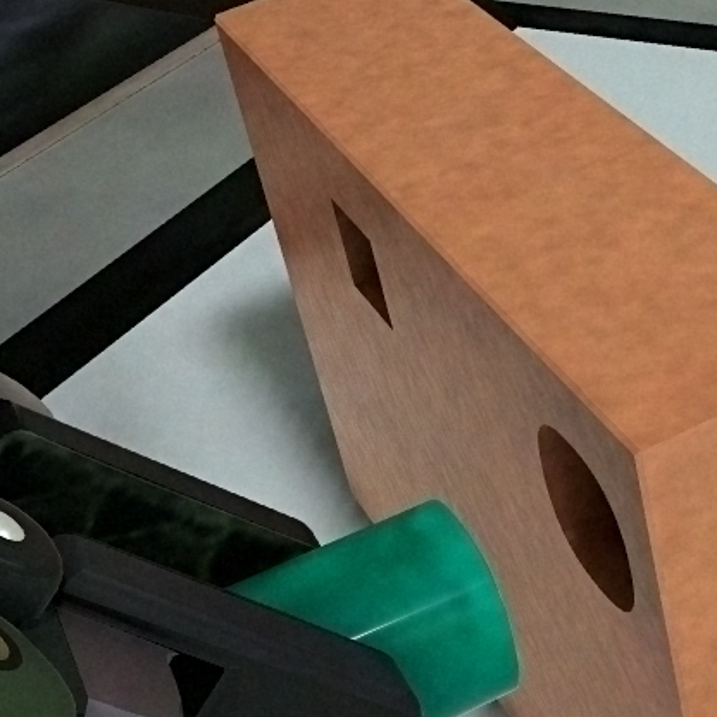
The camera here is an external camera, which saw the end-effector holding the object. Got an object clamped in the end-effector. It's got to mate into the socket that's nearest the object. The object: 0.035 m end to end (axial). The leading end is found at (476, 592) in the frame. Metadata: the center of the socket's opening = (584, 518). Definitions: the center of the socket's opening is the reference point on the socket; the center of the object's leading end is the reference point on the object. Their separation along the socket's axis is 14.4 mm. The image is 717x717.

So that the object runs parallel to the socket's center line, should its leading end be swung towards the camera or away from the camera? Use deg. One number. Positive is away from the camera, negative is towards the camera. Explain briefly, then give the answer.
Leading end at (476, 592)
10 mm back along its center line: (380, 635)
If it were straight, that would be at (380, 637)
The difference has a component of 0.2 px towards the camera
At about 1.58 px/mm, that's 0.2 / 1.58 = 0.1 mm
Its back end leans asin(0.1 / 10) = 1° that way, so its leading end points away from the camera
So: -1
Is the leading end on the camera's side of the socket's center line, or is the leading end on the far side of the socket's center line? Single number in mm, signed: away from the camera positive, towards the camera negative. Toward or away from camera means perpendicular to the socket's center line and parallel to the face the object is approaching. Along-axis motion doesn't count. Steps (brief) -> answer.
Leading end at (476, 592), socket at (584, 518)
Gap along the axis ≈ 14.4 mm
Pushed straight in, it lands at (607, 530)
Its miss has a component of 15.5 px towards the camera
Scale that way ≈ 2.72 px/mm
Offset = 15.5 / 2.72 = 5.7 mm
So: -5.7
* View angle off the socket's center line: 75°
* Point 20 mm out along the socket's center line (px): (404, 602)
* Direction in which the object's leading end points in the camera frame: [0.89, -0.35, 0.29]
